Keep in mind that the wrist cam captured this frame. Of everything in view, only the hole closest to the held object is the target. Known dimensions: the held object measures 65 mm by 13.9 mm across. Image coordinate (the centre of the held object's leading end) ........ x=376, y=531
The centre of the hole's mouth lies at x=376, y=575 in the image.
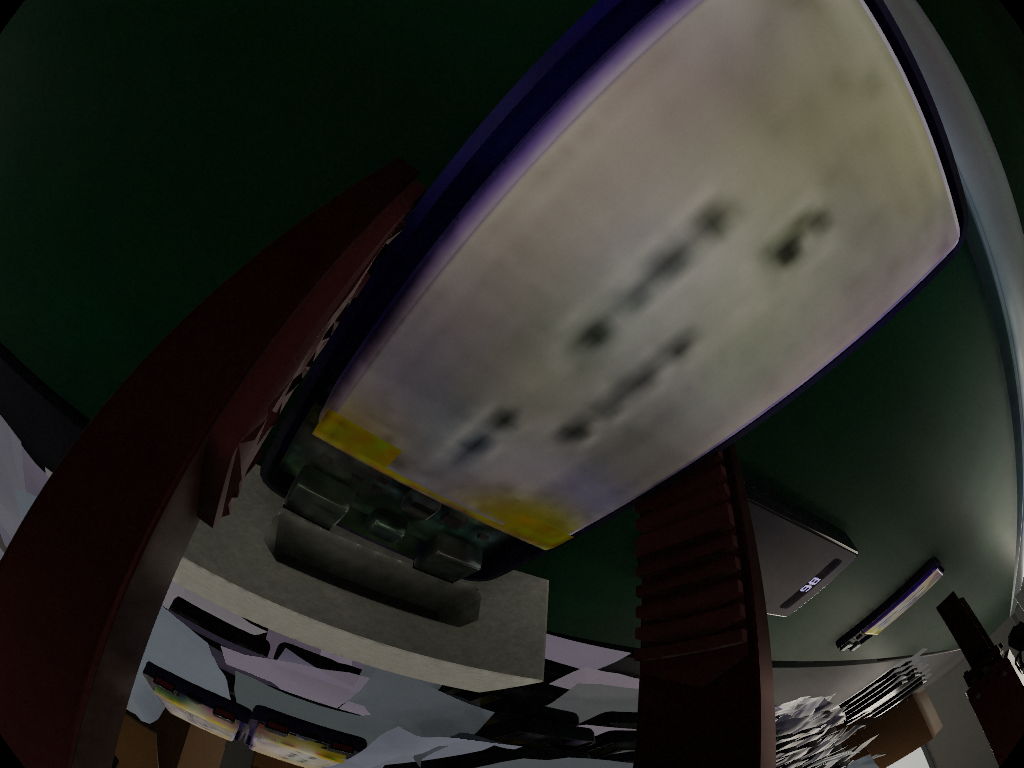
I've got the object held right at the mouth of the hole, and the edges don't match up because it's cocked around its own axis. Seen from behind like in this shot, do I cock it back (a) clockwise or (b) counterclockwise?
a
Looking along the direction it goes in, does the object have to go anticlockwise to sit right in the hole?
No
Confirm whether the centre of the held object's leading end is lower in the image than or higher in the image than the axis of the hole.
Higher
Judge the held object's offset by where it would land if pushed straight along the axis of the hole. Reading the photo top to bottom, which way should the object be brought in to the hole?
Toward the bottom
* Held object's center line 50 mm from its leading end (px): x=501, y=427
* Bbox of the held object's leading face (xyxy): [262, 458, 472, 589]
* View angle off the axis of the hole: 22°
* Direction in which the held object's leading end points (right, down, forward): [-0.64, 0.58, 0.50]
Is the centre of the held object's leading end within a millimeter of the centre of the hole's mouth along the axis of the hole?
No
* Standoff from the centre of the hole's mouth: 18.4 mm
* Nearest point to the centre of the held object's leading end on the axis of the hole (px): x=394, y=555
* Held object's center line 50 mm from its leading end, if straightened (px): x=458, y=416
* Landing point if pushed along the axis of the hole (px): x=360, y=554
